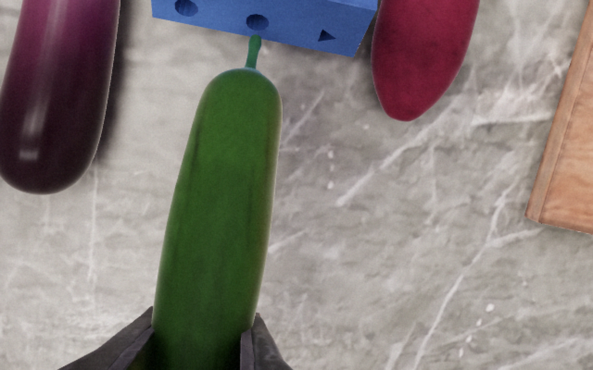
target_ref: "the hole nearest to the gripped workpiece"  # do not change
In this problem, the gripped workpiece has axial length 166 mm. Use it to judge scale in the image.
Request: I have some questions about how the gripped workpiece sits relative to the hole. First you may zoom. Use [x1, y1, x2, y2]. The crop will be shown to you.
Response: [200, 0, 330, 130]
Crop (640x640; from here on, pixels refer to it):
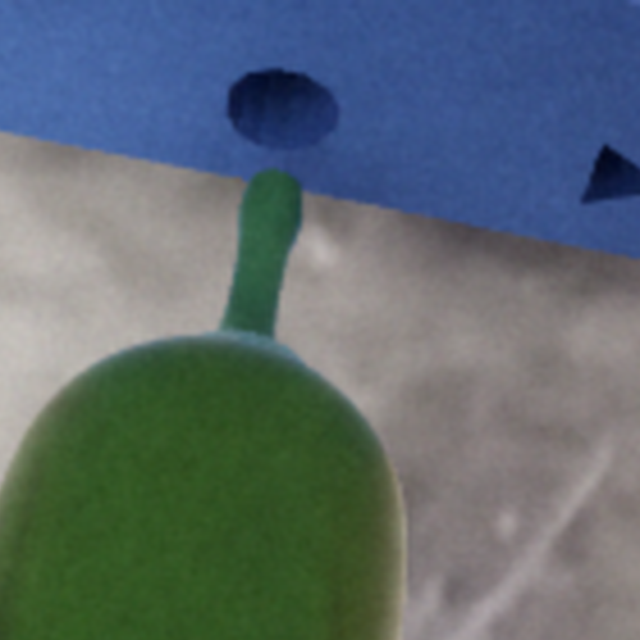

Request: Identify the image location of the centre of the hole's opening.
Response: x=281, y=111

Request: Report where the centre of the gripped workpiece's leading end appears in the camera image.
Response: x=274, y=192

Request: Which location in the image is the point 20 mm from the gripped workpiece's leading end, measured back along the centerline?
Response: x=244, y=360

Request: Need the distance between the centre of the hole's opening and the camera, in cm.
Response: 20.0 cm

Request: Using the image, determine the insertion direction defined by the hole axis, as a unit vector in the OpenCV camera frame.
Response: [0.09, -0.92, 0.39]

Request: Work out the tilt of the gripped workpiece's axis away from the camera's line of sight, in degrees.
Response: 36

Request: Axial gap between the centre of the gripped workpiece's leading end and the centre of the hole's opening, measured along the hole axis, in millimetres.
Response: 3.7 mm

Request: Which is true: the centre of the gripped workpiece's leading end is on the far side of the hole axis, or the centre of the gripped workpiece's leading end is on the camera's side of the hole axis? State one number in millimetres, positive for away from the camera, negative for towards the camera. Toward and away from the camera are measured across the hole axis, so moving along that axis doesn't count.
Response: 4.9

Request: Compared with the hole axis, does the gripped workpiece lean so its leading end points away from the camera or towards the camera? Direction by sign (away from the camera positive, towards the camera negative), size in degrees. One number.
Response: 15

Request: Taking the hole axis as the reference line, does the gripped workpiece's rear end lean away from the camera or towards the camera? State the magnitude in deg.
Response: 15 degrees towards
